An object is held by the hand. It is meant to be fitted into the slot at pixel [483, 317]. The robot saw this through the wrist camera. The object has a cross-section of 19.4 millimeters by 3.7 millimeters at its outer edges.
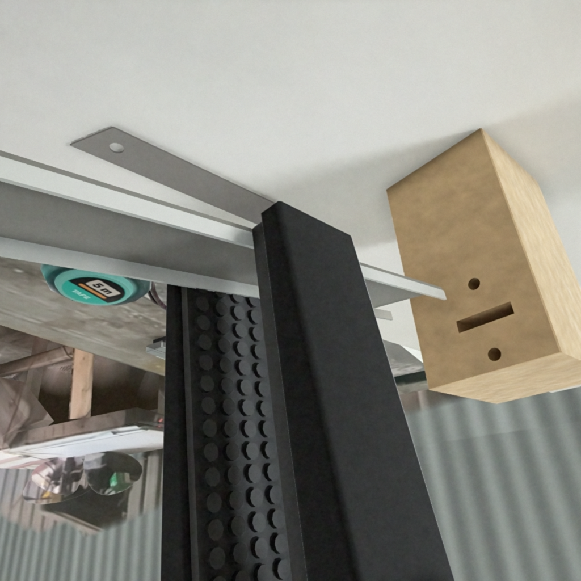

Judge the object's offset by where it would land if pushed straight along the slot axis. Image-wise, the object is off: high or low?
Low
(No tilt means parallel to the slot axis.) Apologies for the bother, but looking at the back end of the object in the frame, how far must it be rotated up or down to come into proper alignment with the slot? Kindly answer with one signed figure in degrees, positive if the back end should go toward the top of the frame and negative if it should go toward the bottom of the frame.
+4°
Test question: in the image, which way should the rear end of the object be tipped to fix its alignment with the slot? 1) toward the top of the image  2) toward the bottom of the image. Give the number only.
1
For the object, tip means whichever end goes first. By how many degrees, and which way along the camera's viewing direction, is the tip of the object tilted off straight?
9° away from the camera
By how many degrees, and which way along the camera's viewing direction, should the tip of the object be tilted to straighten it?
9° toward the camera
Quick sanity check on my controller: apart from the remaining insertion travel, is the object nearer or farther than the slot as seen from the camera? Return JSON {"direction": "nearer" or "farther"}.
{"direction": "farther"}
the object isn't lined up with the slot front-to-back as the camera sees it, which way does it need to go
forward, toward the camera
